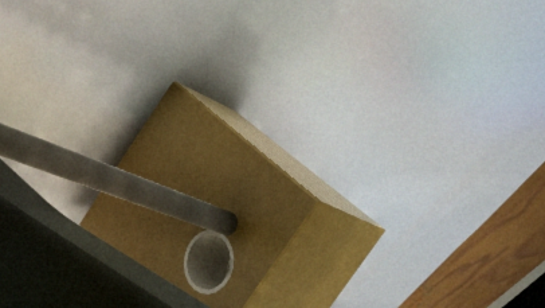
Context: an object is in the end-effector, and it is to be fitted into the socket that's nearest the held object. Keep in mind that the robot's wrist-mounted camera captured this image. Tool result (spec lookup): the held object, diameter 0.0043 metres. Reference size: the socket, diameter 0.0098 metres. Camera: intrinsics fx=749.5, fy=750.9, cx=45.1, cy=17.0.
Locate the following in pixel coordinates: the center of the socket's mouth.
(208, 261)
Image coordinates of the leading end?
(227, 223)
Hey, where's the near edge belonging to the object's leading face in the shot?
(237, 226)
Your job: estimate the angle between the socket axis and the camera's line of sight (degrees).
40°
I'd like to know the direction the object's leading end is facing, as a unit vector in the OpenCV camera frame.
[0.74, 0.38, 0.55]
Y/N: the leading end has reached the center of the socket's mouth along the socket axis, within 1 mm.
yes
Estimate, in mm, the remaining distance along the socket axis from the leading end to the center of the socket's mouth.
0.5 mm
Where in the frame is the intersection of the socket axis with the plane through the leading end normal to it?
(206, 260)
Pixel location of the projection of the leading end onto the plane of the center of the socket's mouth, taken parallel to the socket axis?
(229, 224)
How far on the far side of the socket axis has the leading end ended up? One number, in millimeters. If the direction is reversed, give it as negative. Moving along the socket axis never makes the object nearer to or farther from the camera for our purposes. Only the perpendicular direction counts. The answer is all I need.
-2.4
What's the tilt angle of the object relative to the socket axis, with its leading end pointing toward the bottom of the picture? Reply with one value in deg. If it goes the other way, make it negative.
0
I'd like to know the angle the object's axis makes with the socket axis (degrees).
1°
